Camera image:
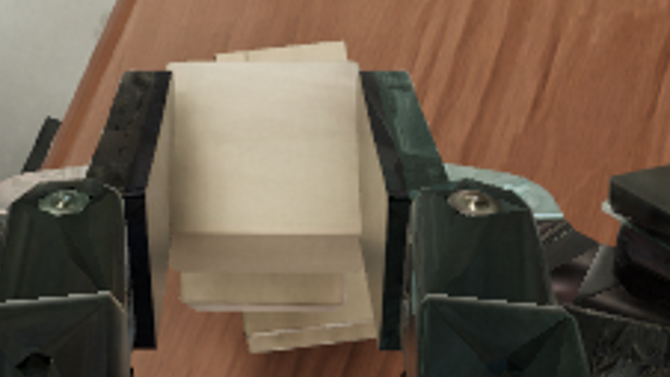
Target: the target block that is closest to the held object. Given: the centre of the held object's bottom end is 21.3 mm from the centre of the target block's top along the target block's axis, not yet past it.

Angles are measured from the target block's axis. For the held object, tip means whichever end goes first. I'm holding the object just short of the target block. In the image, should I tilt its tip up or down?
Up
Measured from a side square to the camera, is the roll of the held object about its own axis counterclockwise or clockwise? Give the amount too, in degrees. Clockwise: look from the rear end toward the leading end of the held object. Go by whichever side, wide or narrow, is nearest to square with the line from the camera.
Counterclockwise, 1.0 deg
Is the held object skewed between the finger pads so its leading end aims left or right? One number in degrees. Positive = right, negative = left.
-0.1
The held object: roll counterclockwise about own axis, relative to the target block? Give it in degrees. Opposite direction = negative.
1.0
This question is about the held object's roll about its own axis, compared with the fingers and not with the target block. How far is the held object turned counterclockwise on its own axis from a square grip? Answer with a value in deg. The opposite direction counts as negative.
0.8
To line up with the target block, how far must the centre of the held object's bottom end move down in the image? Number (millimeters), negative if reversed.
2
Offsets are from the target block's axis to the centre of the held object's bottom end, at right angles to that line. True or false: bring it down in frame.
True
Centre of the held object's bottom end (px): [263, 187]
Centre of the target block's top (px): [263, 216]
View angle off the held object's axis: 28.0 deg
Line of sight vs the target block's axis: 7.9 deg
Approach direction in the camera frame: [0.02, 0.27, 0.96]
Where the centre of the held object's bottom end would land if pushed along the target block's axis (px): [262, 207]
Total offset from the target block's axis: 2 mm
